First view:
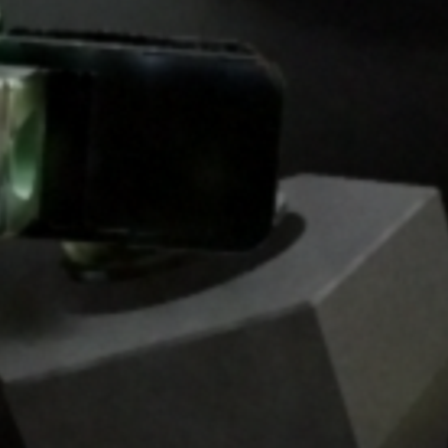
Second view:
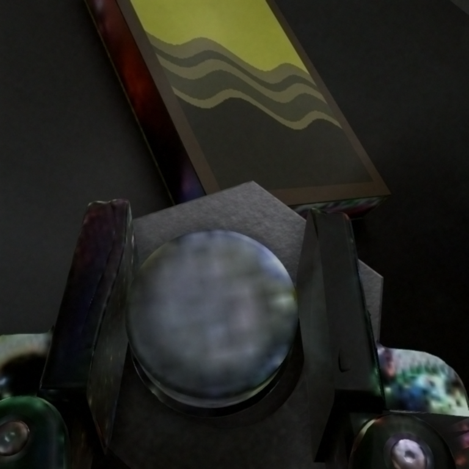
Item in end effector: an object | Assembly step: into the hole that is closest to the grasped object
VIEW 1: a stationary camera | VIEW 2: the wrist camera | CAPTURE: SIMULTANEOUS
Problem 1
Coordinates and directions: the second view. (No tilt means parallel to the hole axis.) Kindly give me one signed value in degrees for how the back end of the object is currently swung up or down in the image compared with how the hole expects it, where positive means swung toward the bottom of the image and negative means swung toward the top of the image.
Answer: -2°
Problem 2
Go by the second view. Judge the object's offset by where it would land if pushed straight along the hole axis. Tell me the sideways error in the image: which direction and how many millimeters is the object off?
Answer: Left, 2.9 mm
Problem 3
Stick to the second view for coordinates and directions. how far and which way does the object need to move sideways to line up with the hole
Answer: 2.9 mm right
